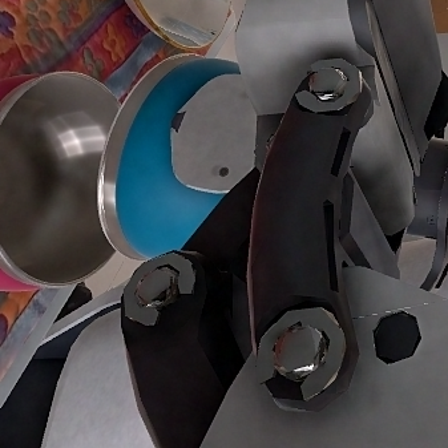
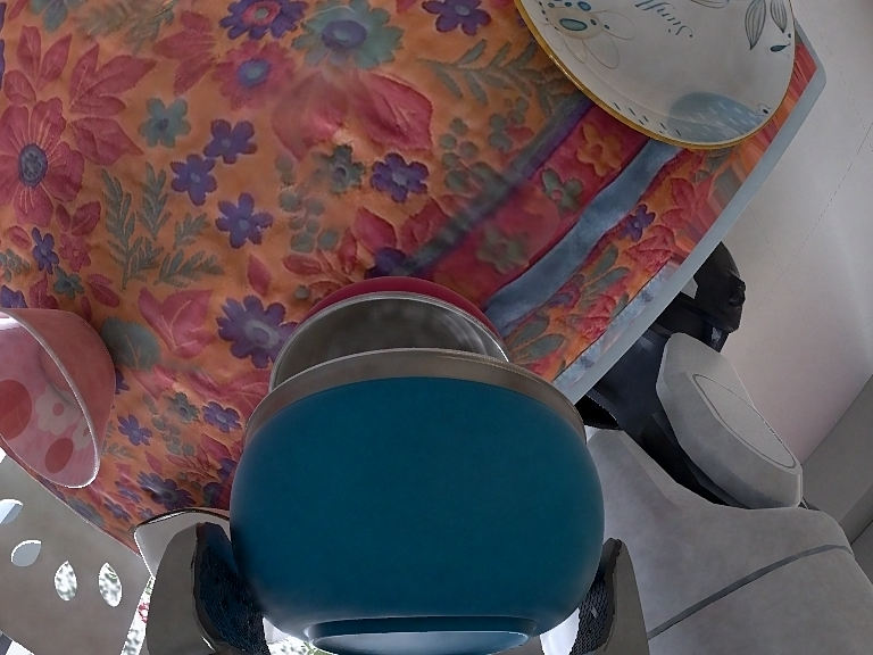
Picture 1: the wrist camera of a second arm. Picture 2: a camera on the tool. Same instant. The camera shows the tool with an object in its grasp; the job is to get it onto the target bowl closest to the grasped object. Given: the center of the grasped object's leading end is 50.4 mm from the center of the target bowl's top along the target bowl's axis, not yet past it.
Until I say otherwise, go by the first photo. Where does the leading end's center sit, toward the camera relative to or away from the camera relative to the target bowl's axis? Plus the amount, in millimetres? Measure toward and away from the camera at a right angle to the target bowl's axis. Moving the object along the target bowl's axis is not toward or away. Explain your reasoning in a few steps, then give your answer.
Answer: The first photo: leading end at [174, 153], target bowl at [76, 175]
The second photo: leading end at [415, 477], target bowl at [394, 417]
Let g be the gap along the axis, d the offset away from the first photo's camera, and s the offset downward in the first photo
s ≈ -7.5 mm
In the first photo it looks 47.2 mm out along the axis: 0.81 g + 0.58 d + 0.01 s = 47.2
In the second photo it looks 8.4 mm across the axis (right is positive): 0.97 d + 0.25 s = 8.4
Solving: g = 50.8 mm, d = 10.6 mm
Final answer: Away, 10.6 mm

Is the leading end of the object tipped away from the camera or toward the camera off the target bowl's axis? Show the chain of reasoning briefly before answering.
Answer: If it were straight, the object would be seen about 61° from end-on
It's seen about 59° from end-on
Its back end leans 61 - 59 = 2° toward the camera, so its leading end points away from the camera
Final answer: Away

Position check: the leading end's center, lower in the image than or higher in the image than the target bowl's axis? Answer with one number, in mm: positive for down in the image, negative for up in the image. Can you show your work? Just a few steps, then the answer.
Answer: Leading end at [174, 153], target bowl at [76, 175]
Gap along the axis ≈ 50.4 mm
Pushed straight on, it lands at [88, 161]
Its miss has a component of 12.8 px up in the image
Scale that way ≈ 1.72 px/mm
Offset = 12.8 / 1.72 = 7.4 mm
Final answer: -7.4
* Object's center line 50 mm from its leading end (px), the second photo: [420, 613]
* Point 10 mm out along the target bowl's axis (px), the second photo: [393, 430]
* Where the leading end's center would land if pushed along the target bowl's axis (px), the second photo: [413, 401]

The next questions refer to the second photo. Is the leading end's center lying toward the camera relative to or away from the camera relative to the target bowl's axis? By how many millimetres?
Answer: Toward, 9.6 mm

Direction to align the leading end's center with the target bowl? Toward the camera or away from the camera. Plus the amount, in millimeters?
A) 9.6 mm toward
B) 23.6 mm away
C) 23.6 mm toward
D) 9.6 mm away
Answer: D

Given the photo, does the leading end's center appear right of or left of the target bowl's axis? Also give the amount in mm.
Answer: Right, 8.8 mm

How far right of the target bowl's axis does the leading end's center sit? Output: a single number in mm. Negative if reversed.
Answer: 8.8
